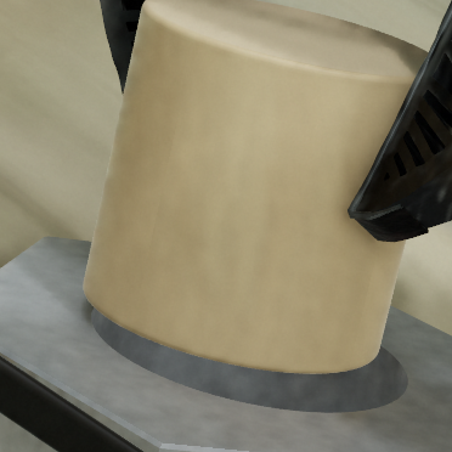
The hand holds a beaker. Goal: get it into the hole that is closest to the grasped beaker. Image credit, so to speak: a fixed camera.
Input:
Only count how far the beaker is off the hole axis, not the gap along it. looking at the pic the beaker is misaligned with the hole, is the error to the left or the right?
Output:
to the left

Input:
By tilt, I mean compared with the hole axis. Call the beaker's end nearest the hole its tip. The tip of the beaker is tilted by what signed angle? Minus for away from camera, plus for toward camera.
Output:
+2°

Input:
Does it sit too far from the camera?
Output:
Yes.

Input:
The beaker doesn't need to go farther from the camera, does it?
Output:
No, it doesn't.

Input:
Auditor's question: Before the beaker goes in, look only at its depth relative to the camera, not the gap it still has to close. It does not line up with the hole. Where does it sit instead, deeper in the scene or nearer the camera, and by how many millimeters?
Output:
Deeper in the scene, 3.7 mm
